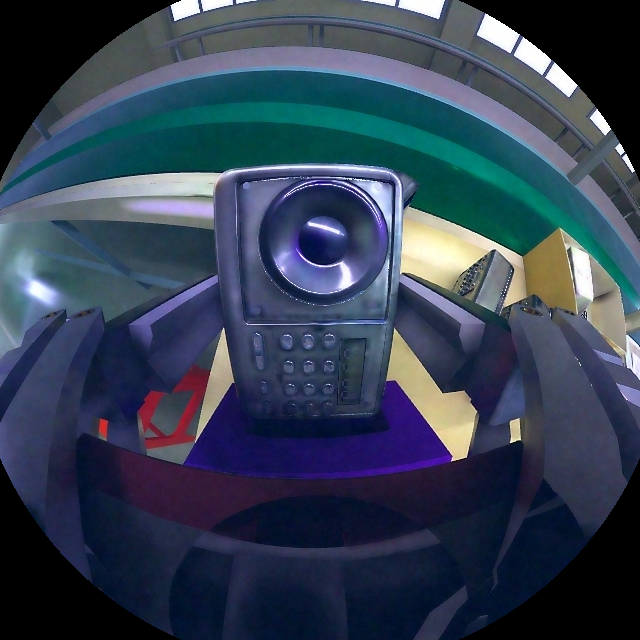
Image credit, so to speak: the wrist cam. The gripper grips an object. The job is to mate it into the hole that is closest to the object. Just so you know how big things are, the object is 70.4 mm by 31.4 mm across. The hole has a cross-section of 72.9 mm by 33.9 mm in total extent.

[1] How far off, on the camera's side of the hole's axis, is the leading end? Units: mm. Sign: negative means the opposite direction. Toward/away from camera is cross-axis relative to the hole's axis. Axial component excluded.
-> -5.0
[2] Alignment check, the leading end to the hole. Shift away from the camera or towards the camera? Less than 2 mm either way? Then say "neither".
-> towards
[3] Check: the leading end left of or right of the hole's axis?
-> left
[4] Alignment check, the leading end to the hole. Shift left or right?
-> right
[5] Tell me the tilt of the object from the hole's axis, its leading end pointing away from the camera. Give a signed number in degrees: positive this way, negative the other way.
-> +10
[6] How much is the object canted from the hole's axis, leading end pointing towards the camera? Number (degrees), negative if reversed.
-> -10
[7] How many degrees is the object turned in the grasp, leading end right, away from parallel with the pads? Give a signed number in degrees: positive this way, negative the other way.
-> 0
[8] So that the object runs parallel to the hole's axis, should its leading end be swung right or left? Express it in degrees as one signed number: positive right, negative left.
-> 0
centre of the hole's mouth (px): (317, 418)
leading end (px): (310, 403)
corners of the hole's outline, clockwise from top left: (254, 401), (376, 399), (393, 432), (241, 436)
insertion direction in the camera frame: [0.00, 0.98, 0.20]
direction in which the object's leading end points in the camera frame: [0.00, 0.93, 0.36]
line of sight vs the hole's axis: 55°
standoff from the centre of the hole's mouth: 6.0 mm
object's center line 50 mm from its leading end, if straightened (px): (309, 310)
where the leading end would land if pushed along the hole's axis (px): (310, 412)
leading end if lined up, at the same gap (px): (316, 408)
